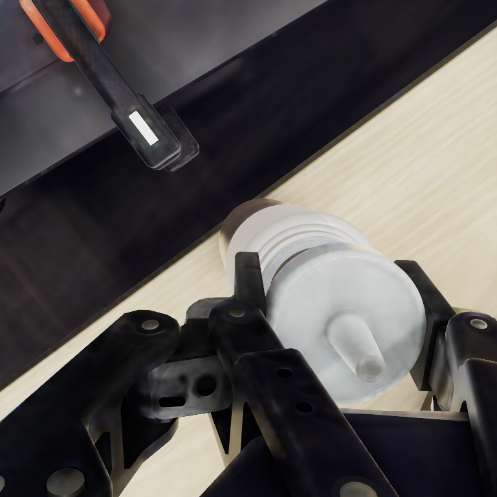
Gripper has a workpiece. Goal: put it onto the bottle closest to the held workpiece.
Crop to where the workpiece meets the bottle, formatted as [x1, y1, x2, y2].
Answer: [200, 200, 440, 440]
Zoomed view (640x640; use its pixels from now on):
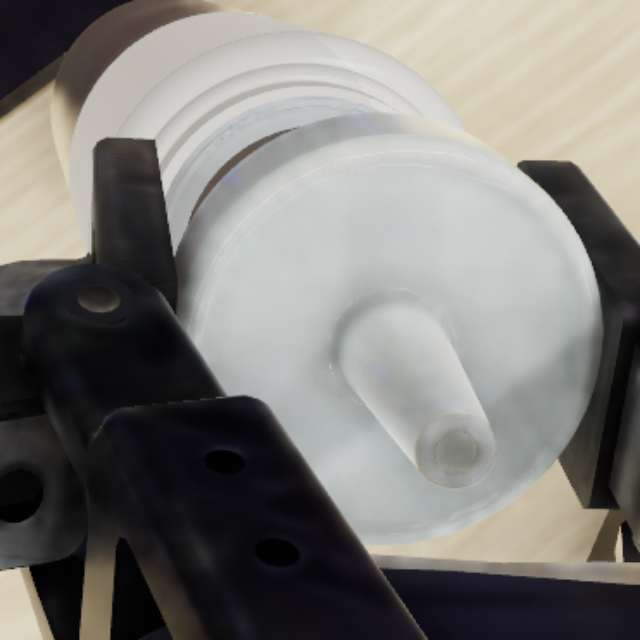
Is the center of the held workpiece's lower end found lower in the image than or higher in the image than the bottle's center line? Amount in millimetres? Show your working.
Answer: Leading end at (368, 312), bottle at (318, 261)
Gap along the axis ≈ 18.2 mm
Pushed straight on, it lands at (328, 271)
Its miss has a component of 10.6 px toward the bottom of the picture
Scale that way ≈ 8.95 px/mm
Offset = 10.6 / 8.95 = 1.2 mm
So: Lower, 1.2 mm
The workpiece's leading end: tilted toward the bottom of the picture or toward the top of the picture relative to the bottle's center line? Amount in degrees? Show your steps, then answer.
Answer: Leading end at (368, 312)
30 mm back along its center line: (445, 432)
If it were straight, that would be at (461, 405)
The difference has a component of 26.3 px toward the bottom of the picture
At about 12.38 px/mm, that's 26.3 / 12.38 = 2.1 mm
Its back end leans asin(2.1 / 30) = 4° that way, so its leading end points toward the top of the picture
So: Up, 4°
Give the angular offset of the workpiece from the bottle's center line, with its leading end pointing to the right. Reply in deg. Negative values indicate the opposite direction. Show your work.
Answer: Leading end at (368, 312)
30 mm back along its center line: (445, 432)
If it were straight, that would be at (461, 405)
The difference has a component of 14.7 px to the left
At about 12.51 px/mm, that's 14.7 / 12.51 = 1.2 mm
Its back end leans asin(1.2 / 30) = 2° that way, so its leading end points to the right
So: 2
